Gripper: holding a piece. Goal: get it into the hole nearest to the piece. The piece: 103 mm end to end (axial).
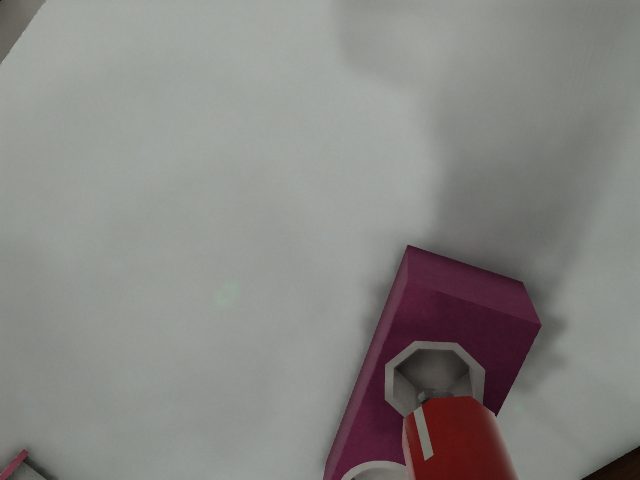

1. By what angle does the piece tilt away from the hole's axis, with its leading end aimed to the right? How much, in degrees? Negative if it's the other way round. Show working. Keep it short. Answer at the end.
Leading end at [438, 398]
30 mm back along its center line: [456, 461]
If it were straight, that would be at [442, 447]
The difference has a component of 13.0 px to the right
At about 2.87 px/mm, that's 13.0 / 2.87 = 4.5 mm
Its tail end leans asin(4.5 / 30) = 9° that way, so its leading end points to the left
Answer: -9
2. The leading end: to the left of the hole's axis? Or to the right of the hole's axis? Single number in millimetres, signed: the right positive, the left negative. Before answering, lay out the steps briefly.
Leading end at [438, 398], hole at [433, 384]
Gap along the axis ≈ 18.1 mm
Pushed straight in, it lands at [436, 374]
Its miss has a component of 3.7 px to the right
Scale that way ≈ 2.37 px/mm
Offset = 3.7 / 2.37 = 1.6 mm
Answer: 1.6
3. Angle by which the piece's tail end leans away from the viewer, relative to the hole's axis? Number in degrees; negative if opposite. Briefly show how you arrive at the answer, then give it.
If it were straight, the piece would be seen about 34° from end-on
It's seen about 48° from end-on
Its tail end leans 48 - 34 = 14° away from the viewer, so its leading end points toward the viewer
Answer: 14
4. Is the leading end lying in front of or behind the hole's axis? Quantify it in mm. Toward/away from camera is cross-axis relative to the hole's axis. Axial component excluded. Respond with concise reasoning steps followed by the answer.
Leading end at [438, 398], hole at [433, 384]
Gap along the axis ≈ 18.1 mm
Pushed straight in, it lands at [436, 374]
Its miss has a component of 10.9 px toward the viewer
Scale that way ≈ 2.03 px/mm
Offset = 10.9 / 2.03 = 5.4 mm
Answer: in front, 5.4 mm
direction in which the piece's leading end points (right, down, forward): [-0.05, -0.53, 0.85]
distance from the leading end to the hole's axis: 5.6 mm
